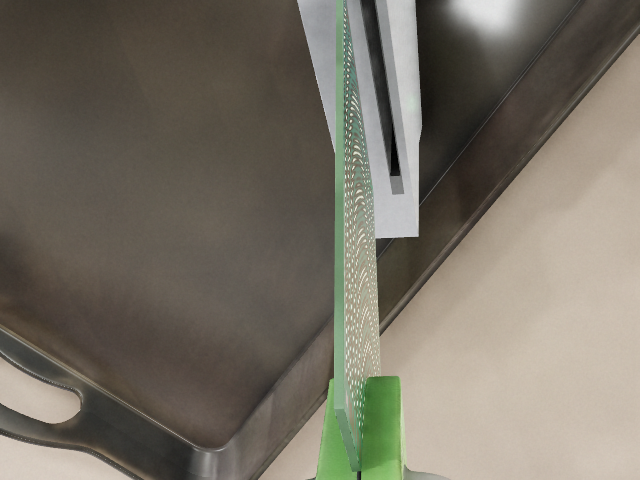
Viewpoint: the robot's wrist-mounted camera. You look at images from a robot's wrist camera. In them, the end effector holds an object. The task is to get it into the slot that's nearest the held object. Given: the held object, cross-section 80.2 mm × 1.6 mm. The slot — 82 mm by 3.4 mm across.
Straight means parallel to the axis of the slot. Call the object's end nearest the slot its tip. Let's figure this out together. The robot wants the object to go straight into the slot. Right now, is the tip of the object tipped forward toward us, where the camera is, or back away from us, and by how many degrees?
Back away from us, 5 degrees.

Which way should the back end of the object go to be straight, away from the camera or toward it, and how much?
Away from the camera, 5 degrees.

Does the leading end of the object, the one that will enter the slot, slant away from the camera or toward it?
away

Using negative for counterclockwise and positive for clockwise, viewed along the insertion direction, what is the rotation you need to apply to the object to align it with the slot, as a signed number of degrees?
-2°

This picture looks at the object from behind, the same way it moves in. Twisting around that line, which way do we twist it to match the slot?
Counterclockwise.

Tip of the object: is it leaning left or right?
Left.

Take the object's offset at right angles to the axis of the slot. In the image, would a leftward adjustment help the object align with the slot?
No

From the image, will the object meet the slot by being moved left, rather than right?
No

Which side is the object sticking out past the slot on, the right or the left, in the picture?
left
